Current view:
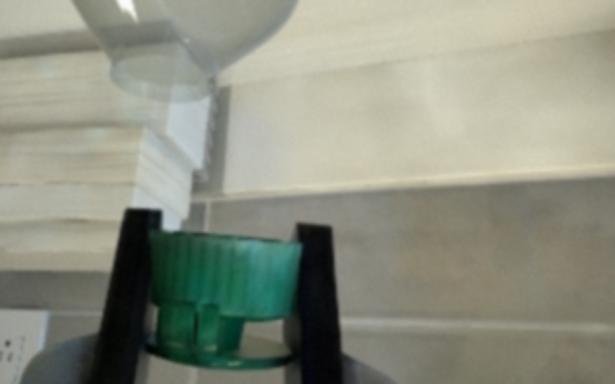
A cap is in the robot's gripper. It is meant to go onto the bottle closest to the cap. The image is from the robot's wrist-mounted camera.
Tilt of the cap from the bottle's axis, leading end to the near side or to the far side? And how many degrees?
14° to the near side

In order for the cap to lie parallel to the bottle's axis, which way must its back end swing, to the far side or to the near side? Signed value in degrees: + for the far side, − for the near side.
-14

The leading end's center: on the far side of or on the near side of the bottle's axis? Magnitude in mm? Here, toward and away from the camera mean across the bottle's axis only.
1 mm to the near side

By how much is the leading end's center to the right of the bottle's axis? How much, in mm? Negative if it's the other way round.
16

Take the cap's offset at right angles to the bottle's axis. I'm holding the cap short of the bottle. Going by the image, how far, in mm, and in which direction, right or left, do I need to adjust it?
16 mm, left
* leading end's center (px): [225, 236]
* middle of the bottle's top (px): [165, 63]
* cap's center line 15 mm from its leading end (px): [218, 319]
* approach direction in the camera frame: [0.09, -0.88, 0.47]
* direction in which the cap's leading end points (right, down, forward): [0.09, -0.96, 0.25]
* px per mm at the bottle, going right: 4.6
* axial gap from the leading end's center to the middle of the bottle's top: 36 mm
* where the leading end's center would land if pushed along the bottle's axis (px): [237, 68]
